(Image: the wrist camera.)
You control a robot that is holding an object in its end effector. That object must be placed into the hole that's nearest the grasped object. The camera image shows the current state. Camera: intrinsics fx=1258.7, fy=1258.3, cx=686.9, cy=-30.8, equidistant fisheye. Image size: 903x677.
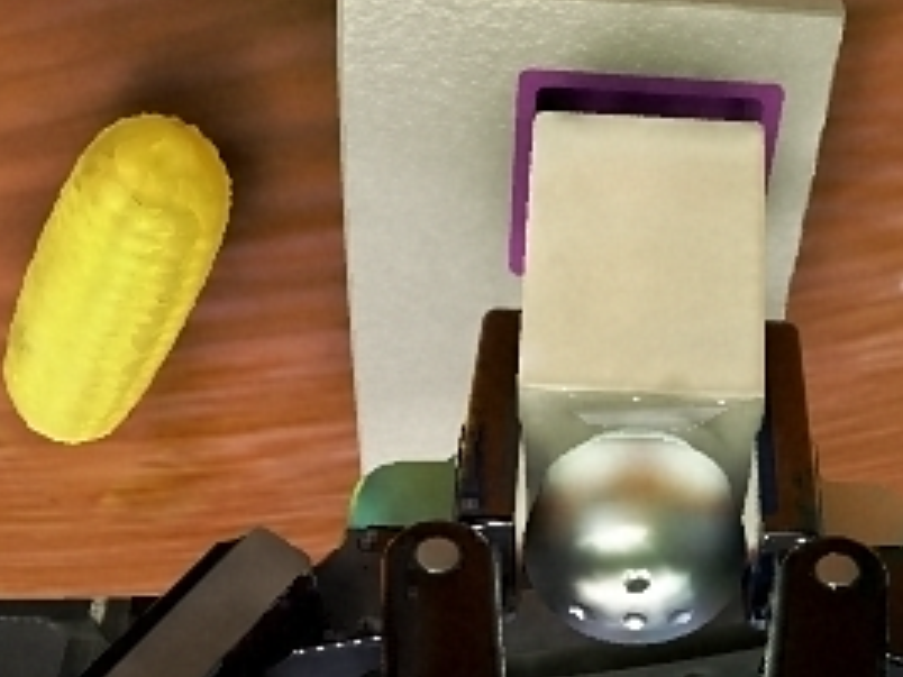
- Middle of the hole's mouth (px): [641, 185]
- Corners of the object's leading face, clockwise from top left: [534, 107], [764, 119], [743, 295], [534, 285]
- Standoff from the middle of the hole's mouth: 8.9 mm
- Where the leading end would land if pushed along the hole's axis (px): [642, 174]
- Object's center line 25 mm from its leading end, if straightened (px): [651, 313]
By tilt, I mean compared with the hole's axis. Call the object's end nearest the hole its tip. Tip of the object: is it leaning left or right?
Right.
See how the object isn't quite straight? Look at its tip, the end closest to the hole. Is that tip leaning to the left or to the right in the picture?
Right
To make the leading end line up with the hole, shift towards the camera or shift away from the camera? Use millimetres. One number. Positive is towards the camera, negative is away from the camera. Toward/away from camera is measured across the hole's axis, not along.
-2.2
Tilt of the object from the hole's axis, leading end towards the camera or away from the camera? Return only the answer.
Away
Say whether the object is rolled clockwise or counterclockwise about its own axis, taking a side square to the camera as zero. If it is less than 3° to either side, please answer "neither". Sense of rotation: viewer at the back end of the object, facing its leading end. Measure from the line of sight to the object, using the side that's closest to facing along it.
neither
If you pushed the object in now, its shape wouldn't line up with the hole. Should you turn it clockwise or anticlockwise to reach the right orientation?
Turn it clockwise.
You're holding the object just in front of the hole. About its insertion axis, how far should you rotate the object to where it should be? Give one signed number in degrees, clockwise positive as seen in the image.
+3°
